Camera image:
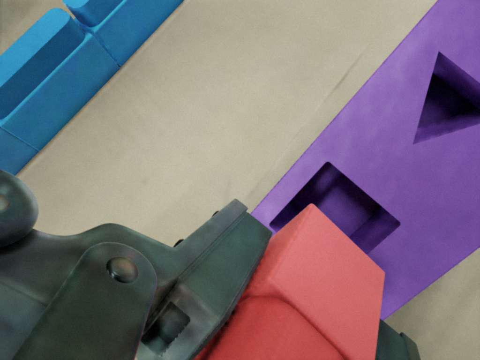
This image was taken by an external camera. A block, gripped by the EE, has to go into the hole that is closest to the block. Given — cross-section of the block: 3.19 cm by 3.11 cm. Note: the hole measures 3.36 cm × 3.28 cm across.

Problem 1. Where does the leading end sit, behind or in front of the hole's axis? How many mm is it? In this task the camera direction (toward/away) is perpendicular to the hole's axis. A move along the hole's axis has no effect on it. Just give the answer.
behind, 9.2 mm

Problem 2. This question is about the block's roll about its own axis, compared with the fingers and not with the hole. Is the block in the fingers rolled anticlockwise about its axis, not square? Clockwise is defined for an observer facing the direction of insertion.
no

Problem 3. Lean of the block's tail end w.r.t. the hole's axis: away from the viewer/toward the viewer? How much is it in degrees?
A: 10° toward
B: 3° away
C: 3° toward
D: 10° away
D

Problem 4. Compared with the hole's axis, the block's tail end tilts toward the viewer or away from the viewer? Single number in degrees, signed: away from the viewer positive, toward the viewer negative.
10

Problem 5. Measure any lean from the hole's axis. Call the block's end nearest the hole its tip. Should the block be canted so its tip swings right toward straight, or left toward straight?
Left

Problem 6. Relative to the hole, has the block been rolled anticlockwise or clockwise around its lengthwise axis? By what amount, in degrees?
clockwise, 3°

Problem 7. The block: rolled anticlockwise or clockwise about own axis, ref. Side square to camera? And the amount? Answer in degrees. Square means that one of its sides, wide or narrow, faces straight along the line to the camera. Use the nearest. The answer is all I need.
clockwise, 25°

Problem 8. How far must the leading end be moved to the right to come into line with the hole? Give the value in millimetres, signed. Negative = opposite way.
2.5
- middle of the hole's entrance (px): (330, 224)
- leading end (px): (313, 262)
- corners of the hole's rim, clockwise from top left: (327, 160), (402, 223), (333, 283), (268, 224)
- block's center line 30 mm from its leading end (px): (286, 327)
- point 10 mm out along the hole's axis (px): (328, 234)
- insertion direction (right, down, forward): [0.32, -0.22, 0.92]
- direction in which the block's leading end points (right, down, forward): [0.42, -0.36, 0.83]
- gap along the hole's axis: 14.8 mm
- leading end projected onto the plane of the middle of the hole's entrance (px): (318, 245)
